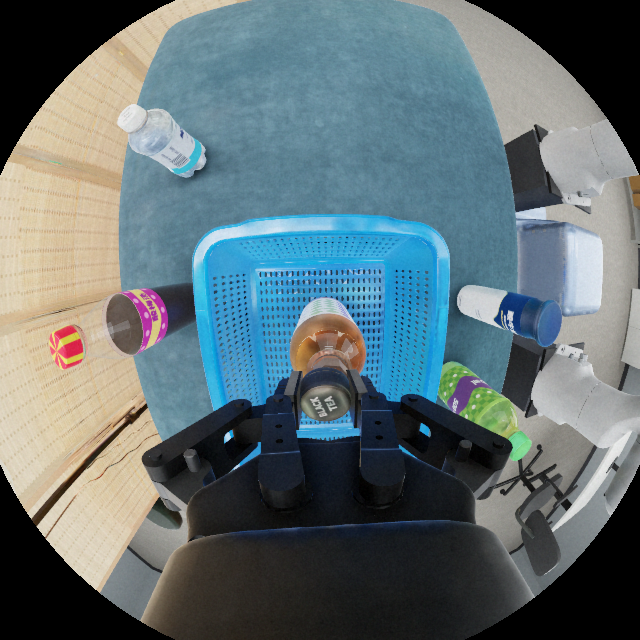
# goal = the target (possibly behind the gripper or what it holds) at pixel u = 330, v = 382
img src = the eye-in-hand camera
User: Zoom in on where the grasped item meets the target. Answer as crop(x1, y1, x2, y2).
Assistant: crop(270, 360, 370, 460)
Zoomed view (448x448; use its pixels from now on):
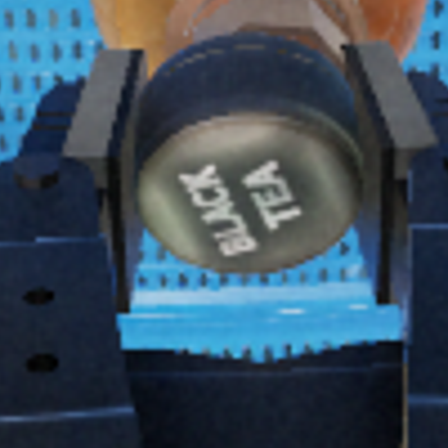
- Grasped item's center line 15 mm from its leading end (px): (249, 195)
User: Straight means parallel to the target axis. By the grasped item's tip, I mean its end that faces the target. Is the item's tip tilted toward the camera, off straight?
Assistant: Yes.
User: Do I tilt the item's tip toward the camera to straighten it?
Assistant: No.
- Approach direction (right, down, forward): [0.00, -0.21, 0.98]
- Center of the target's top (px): (270, 100)
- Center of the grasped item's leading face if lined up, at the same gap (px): (272, 119)
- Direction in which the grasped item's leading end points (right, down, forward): [-0.01, -0.39, 0.92]
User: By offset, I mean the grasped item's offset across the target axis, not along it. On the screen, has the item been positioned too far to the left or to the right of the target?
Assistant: It has been positioned too far to the left.
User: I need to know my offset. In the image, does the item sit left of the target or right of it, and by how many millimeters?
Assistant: Left of it, 3.6 mm
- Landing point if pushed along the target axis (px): (245, 102)
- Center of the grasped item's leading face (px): (246, 121)
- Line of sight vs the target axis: 27.3°
